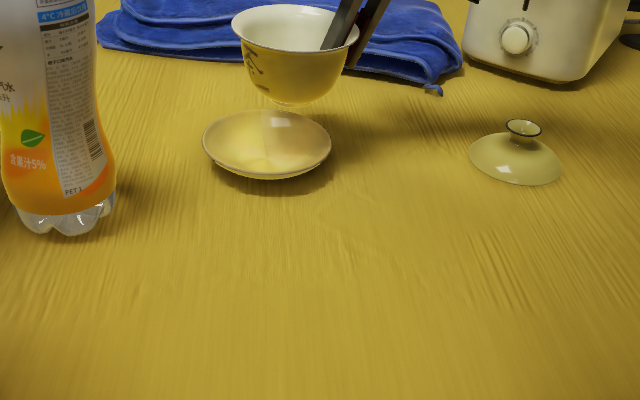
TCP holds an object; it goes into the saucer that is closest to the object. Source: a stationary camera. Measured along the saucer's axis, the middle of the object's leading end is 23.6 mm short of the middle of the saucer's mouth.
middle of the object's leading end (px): (291, 97)
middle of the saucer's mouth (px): (267, 138)
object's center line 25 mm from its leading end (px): (293, 66)
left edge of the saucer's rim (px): (204, 135)
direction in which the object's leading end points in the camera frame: [-0.08, 0.81, 0.58]
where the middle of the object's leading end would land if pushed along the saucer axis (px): (290, 125)
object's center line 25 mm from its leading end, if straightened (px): (293, 66)
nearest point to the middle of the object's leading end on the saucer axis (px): (268, 110)

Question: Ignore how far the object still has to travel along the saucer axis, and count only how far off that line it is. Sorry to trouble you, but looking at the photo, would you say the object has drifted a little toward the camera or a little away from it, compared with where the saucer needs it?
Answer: away

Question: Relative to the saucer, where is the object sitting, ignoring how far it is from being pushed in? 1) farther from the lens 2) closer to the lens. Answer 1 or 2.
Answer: 1

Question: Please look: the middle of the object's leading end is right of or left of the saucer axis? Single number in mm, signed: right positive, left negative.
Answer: 16.8

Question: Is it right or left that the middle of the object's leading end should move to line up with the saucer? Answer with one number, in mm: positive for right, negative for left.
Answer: -16.8
